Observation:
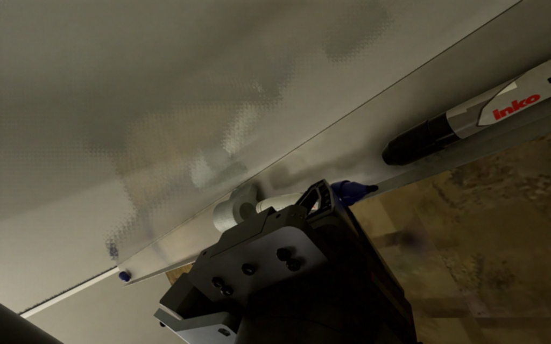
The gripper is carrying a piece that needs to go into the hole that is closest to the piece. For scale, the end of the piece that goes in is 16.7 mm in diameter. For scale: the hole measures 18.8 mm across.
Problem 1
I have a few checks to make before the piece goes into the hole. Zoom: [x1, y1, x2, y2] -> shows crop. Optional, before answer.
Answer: [220, 170, 320, 270]
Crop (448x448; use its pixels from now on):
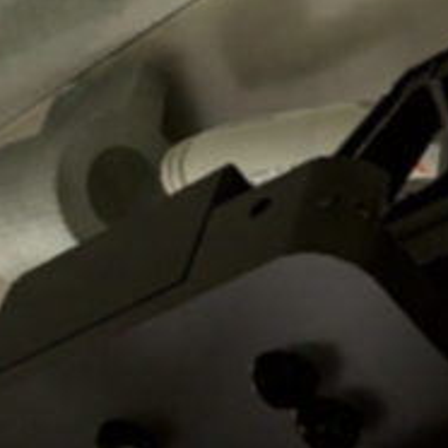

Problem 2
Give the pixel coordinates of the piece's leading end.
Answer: [186, 173]

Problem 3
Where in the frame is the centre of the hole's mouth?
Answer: [123, 188]

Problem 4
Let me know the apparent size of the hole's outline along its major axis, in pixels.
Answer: 88

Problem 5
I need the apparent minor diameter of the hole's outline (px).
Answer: 71

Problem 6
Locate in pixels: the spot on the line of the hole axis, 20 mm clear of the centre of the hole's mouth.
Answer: [178, 174]

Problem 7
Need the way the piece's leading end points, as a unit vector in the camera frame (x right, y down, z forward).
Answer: [-0.59, 0.20, 0.78]

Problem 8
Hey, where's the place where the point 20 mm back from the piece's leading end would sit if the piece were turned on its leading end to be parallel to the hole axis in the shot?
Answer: [247, 158]

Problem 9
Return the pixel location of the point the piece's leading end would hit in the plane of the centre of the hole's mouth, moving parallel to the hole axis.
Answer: [141, 185]

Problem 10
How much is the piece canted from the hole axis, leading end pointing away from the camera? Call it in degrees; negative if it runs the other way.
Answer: 4

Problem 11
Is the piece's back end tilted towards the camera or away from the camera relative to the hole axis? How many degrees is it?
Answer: 4° towards

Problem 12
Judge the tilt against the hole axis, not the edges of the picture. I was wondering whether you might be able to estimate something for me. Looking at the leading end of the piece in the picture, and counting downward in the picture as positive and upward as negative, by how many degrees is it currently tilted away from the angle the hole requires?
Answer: -2°

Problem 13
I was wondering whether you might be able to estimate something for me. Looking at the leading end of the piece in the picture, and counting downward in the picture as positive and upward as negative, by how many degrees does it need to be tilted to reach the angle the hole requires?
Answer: +2°

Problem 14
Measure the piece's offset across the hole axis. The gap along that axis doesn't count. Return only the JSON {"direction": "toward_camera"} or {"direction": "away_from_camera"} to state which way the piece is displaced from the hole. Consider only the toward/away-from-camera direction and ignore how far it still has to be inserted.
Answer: {"direction": "away_from_camera"}

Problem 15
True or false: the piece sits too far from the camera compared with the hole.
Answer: True
